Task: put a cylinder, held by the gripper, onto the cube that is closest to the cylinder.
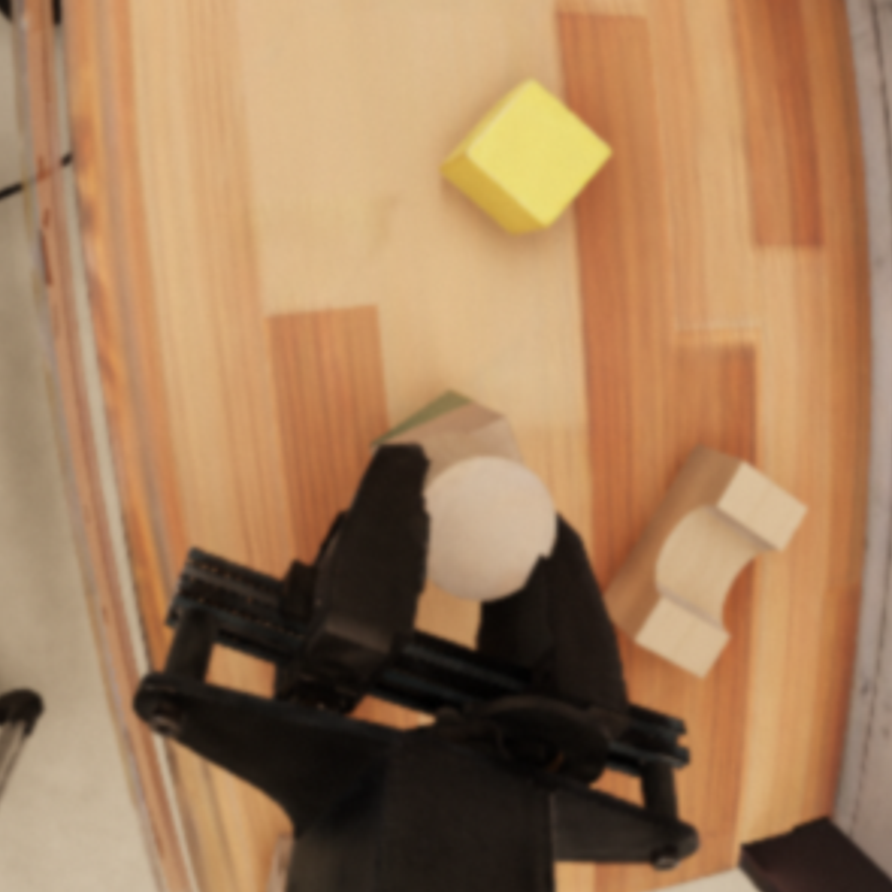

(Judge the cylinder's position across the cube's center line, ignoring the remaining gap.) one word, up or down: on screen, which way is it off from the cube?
up
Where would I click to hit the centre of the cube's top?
(473, 503)
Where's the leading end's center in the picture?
(449, 495)
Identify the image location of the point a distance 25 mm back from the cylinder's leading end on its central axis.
(479, 523)
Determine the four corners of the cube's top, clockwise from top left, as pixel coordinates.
(386, 470), (507, 415), (554, 534), (439, 588)
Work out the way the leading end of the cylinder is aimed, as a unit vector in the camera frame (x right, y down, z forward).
[-0.19, -0.26, 0.95]
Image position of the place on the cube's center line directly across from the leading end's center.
(474, 504)
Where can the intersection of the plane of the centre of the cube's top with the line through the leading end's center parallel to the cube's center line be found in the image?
(448, 494)
